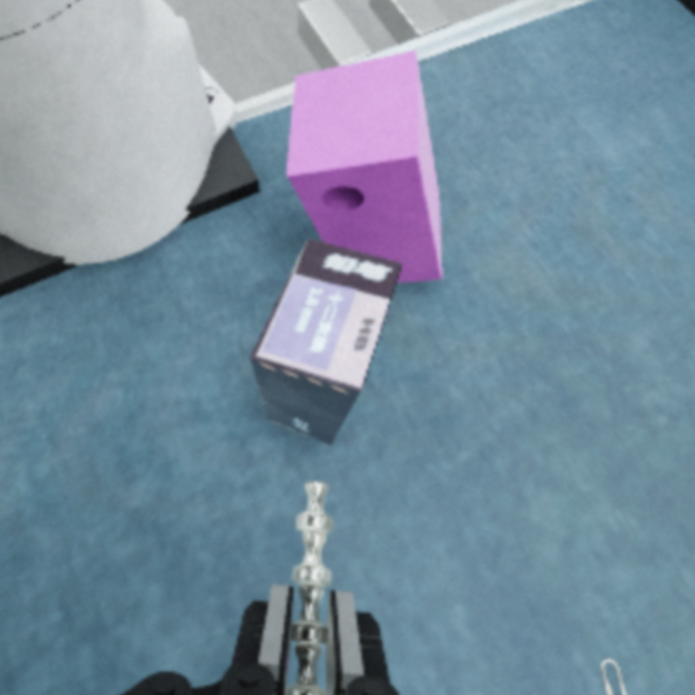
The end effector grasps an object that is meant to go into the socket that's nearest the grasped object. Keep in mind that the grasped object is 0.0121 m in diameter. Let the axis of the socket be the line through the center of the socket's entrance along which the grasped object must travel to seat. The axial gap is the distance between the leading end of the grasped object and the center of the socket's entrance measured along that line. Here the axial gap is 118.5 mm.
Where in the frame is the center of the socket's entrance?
x=343, y=198
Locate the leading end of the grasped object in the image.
x=316, y=482
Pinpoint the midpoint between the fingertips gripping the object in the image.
x=309, y=632
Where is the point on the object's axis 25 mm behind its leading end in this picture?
x=312, y=561
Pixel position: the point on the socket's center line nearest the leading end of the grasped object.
x=331, y=485
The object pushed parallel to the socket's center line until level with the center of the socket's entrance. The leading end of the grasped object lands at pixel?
x=331, y=191
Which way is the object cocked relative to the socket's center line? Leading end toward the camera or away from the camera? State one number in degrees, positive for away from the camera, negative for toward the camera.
9
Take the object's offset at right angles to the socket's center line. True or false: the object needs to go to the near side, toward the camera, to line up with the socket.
False
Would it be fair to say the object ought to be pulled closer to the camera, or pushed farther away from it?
pushed
